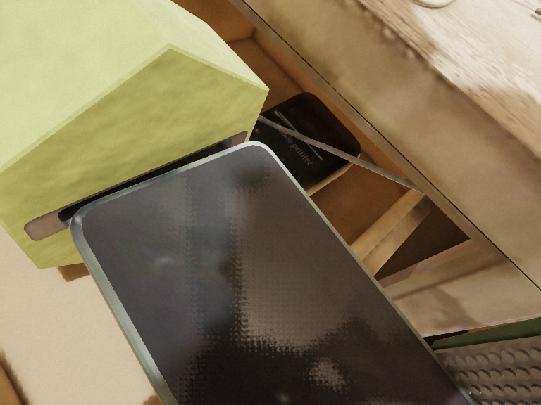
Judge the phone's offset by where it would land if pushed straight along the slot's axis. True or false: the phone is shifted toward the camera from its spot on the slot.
True
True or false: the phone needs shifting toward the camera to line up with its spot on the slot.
False
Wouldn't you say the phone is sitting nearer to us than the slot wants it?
Yes
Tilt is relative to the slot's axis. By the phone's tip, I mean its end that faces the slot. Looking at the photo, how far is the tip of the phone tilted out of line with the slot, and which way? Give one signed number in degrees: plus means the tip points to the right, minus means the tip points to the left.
4°
